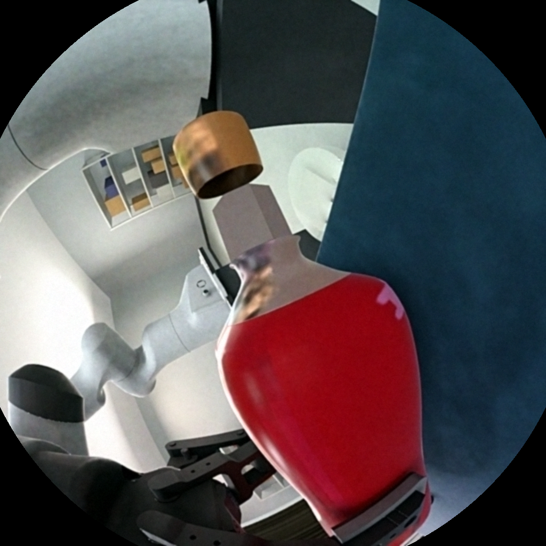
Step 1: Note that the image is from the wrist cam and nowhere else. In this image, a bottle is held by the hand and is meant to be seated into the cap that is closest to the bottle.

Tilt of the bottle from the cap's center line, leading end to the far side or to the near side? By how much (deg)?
Far side, 16°
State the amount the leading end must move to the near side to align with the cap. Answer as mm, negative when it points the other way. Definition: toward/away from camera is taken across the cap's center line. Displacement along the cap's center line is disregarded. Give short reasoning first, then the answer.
Leading end at (242, 202), cap at (229, 182)
Gap along the axis ≈ 8.6 mm
Pushed straight in, it lands at (234, 183)
Its miss has a component of 2.6 px to the far side
Scale that way ≈ 0.76 px/mm
Offset = 2.6 / 0.76 = 3.4 mm
Answer: 3.4
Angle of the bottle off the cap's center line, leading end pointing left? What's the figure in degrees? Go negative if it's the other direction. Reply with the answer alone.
-1
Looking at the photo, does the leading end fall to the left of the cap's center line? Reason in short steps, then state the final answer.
Leading end at (242, 202), cap at (229, 182)
Gap along the axis ≈ 8.6 mm
Pushed straight in, it lands at (234, 183)
Its miss has a component of 4.0 px right
Scale that way ≈ 2.6 px/mm
Offset = 4.0 / 2.6 = 1.5 mm
Answer: No
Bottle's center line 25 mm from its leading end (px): (267, 260)
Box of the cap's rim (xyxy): [197, 164, 261, 198]
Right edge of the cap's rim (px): (261, 169)
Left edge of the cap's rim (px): (198, 197)
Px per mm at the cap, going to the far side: 0.8
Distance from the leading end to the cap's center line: 3.8 mm
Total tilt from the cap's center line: 16°
